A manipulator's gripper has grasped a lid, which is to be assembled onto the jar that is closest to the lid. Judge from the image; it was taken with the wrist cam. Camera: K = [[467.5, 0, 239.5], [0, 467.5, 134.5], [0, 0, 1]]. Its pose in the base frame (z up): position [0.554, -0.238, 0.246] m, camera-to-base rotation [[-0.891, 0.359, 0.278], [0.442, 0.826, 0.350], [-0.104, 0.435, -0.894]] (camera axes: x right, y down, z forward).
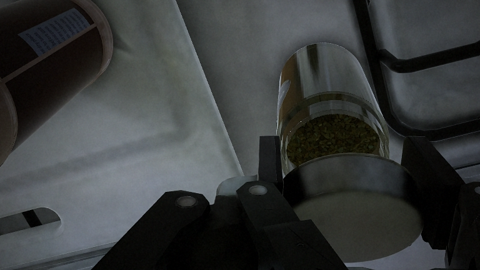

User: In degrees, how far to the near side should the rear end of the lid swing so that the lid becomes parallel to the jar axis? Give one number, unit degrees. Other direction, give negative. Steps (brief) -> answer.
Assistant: If it were straight, the lid would be seen about 33° from end-on
It's seen about 56° from end-on
Its rear end leans 56 - 33 = 23° to the far side, so its leading end points to the near side
Final answer: 23

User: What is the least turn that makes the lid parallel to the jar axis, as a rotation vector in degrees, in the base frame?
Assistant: [21, -8, 0]

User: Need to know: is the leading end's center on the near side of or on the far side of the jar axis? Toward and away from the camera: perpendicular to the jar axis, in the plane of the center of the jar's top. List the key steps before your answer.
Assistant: Leading end at (345, 195), jar at (334, 159)
Gap along the axis ≈ 22.6 mm
Pushed straight on, it lands at (339, 162)
Its miss has a component of 3.9 px to the far side
Scale that way ≈ 2.32 px/mm
Offset = 3.9 / 2.32 = 1.7 mm
Final answer: Far side

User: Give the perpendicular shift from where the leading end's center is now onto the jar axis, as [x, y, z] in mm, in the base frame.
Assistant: [1.3, -2.0, 0.0]

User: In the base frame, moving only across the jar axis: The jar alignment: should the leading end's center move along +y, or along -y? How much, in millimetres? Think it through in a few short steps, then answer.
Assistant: Move right ≈ -1.7 mm, along [-0.97, 0.23, 0.00]
Move to the far side ≈ -1.7 mm, along [0.23, 0.97, 0.00]
y: -1.7 × 0.23 + -1.7 × 0.97 = -2.0 mm
Final answer: -y, 2.0 mm

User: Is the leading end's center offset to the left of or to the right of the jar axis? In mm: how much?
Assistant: Right, 1.7 mm

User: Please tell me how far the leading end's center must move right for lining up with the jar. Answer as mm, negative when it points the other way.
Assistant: -1.7
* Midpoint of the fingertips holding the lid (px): (337, 158)
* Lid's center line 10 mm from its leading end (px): (348, 221)
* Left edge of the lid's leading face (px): (277, 201)
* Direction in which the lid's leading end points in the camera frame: [0.05, -0.75, 0.66]
